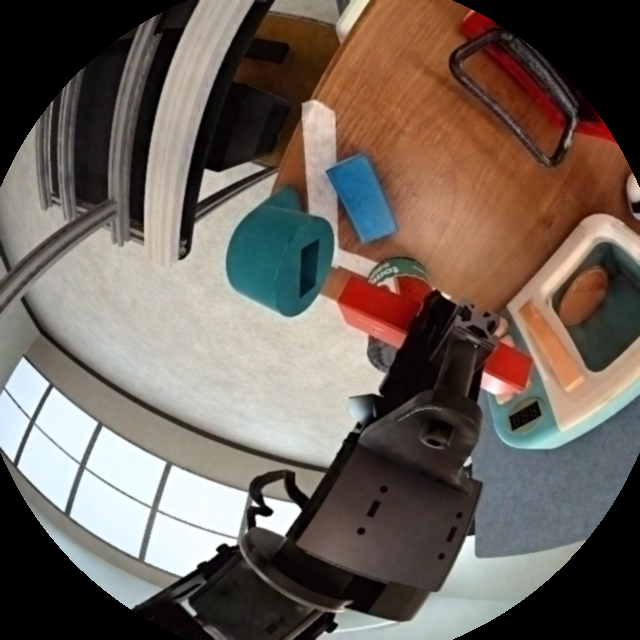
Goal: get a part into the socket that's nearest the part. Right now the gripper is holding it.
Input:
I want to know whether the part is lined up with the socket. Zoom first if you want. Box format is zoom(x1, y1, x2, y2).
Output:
zoom(120, 80, 500, 460)
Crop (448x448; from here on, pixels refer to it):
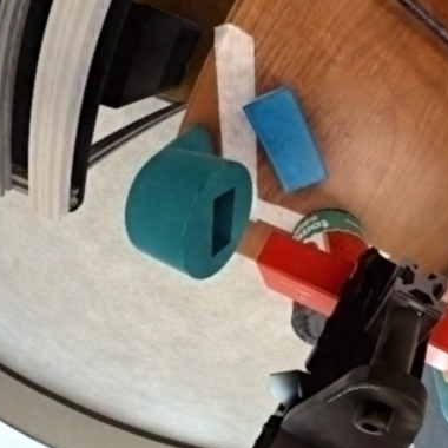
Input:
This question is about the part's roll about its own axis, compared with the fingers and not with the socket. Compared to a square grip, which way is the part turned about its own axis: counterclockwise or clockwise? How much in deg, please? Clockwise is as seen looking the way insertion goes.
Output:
24.4° counterclockwise
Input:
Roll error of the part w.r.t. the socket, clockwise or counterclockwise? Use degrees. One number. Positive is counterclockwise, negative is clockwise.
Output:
33.2
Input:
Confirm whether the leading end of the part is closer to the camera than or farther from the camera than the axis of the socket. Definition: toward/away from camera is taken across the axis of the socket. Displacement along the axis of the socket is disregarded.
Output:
Closer
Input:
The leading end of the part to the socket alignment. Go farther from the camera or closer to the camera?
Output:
Farther
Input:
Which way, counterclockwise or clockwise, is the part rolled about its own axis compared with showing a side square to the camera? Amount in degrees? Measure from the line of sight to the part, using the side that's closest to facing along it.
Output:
18.2° clockwise
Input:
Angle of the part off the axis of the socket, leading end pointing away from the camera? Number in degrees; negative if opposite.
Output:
2.1
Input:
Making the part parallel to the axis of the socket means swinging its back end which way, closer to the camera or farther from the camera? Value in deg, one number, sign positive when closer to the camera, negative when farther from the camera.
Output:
-2.1
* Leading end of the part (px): [269, 261]
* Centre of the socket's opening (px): [223, 222]
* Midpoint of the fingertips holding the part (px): [367, 294]
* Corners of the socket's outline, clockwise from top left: [213, 199], [235, 186], [230, 242], [211, 258]
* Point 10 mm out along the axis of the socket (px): [241, 230]
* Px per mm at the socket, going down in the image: 2.2
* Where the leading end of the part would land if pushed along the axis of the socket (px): [210, 236]
